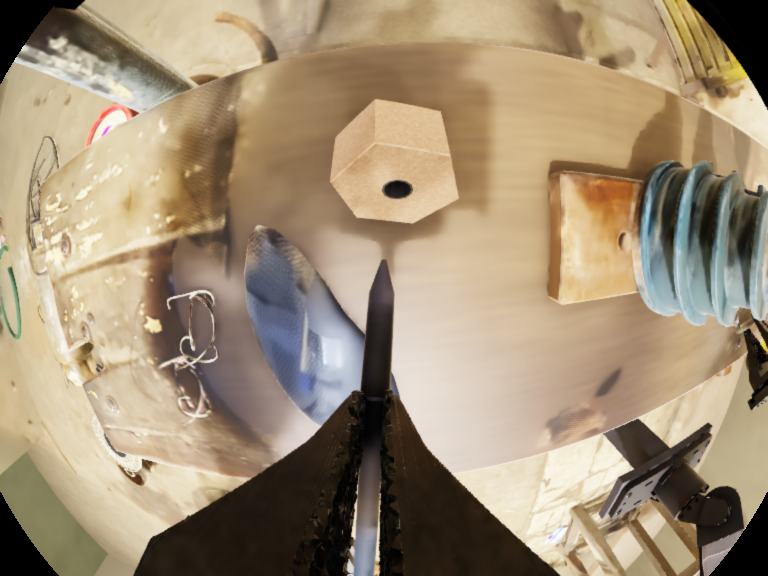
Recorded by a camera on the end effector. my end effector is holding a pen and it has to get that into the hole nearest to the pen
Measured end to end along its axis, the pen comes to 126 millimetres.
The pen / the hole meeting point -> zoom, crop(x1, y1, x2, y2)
crop(250, 160, 460, 370)
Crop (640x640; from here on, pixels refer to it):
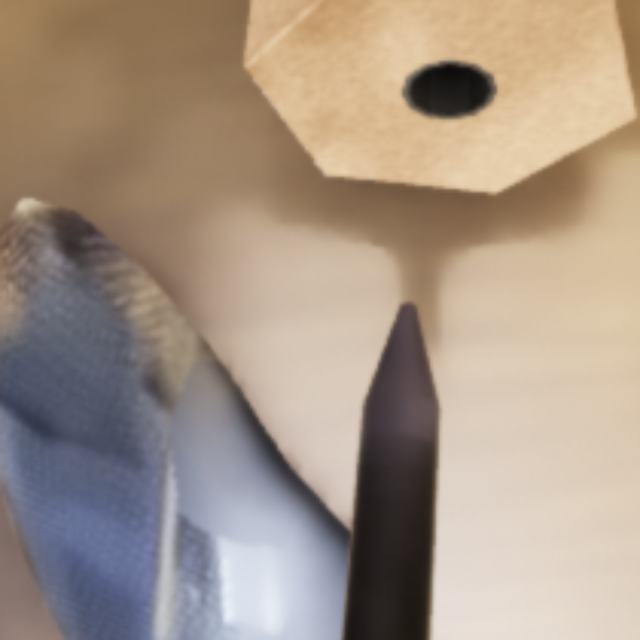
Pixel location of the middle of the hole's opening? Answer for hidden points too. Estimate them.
(449, 91)
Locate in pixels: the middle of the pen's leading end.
(408, 305)
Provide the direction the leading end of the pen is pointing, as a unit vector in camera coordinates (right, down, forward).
[0.06, -0.95, 0.30]
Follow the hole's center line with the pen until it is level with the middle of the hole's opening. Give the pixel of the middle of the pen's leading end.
(405, 91)
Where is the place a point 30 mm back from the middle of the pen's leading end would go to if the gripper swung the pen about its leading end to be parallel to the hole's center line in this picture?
(411, 557)
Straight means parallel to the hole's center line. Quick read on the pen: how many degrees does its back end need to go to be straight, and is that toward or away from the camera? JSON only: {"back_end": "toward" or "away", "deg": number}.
{"back_end": "toward", "deg": 3}
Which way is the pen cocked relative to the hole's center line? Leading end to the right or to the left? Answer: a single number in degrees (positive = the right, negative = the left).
4
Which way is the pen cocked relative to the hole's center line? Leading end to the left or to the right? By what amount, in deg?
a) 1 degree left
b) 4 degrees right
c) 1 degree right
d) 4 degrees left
b
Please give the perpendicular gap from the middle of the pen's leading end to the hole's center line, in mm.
6 mm
